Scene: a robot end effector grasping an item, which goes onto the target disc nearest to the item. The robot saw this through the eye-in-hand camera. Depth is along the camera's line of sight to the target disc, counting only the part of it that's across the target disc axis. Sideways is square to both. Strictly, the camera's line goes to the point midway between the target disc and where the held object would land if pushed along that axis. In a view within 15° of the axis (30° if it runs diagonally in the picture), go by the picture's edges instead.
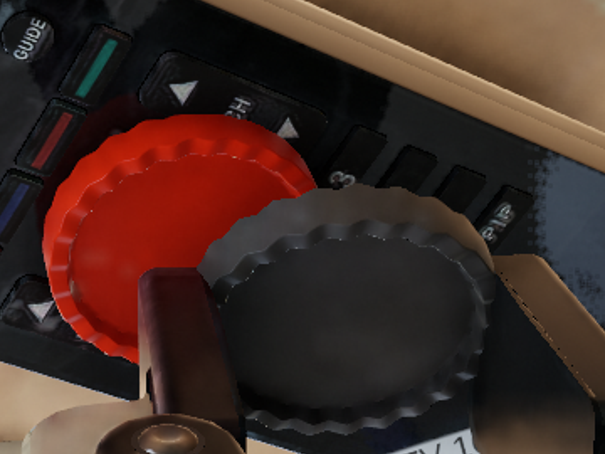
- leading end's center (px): (336, 293)
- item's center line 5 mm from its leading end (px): (344, 328)
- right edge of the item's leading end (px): (489, 253)
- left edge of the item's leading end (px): (190, 331)
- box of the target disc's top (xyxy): [49, 141, 331, 368]
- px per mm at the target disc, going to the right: 8.7
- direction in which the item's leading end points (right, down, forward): [-0.02, -0.65, 0.76]

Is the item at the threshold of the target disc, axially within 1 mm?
no
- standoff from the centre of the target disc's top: 12 mm
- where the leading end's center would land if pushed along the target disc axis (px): (304, 224)

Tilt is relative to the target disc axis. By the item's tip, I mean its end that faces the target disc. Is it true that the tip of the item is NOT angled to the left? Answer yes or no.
yes

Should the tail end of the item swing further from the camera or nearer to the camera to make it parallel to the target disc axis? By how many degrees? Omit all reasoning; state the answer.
nearer, 4 degrees

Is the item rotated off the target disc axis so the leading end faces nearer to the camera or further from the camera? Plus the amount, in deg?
nearer, 4 degrees

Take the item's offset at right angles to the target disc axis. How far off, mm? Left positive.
-14 mm

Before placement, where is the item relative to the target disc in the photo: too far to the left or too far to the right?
It's too far to the right.
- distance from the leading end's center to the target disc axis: 14 mm
